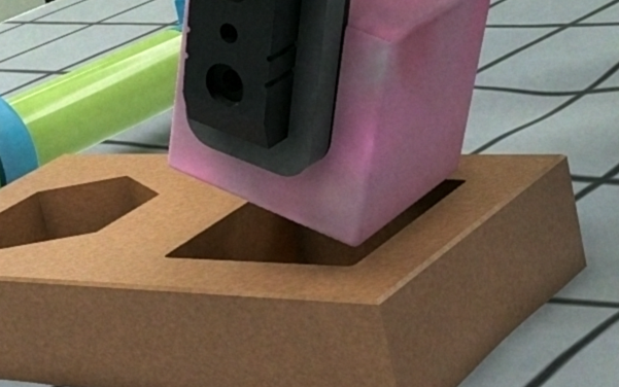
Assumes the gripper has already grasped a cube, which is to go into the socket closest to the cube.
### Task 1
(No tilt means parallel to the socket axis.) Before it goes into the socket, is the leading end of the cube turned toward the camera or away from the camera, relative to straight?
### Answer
away
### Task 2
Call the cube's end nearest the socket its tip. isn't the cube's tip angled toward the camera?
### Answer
no
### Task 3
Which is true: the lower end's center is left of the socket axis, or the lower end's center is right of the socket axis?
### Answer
right
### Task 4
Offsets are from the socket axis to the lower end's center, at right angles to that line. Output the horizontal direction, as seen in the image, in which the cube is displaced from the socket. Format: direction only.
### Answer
right
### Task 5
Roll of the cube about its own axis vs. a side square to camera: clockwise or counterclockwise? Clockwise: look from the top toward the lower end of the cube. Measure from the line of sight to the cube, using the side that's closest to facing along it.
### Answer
clockwise
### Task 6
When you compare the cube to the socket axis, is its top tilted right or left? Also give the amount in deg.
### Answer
18.0° right
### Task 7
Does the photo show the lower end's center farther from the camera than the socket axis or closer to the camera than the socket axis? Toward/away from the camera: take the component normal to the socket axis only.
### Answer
closer
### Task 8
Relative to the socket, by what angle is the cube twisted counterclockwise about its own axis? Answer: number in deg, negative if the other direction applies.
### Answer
1.6
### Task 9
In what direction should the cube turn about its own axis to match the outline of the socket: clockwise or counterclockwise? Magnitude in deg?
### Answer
1.6° clockwise
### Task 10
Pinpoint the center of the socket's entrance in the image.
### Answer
(316, 218)
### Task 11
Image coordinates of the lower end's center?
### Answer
(314, 169)
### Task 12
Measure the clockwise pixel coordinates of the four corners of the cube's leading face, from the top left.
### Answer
(163, 167), (279, 99), (460, 171), (355, 251)
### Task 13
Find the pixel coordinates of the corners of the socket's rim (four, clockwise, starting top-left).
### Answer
(161, 257), (285, 177), (470, 179), (352, 266)
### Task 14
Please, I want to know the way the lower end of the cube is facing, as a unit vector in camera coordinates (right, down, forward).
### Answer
[-0.10, 0.87, 0.48]
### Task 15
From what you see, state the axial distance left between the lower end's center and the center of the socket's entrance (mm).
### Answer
8.4
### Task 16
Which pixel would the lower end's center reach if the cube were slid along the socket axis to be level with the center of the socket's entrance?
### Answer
(325, 218)
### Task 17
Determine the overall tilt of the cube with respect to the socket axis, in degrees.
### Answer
22.2
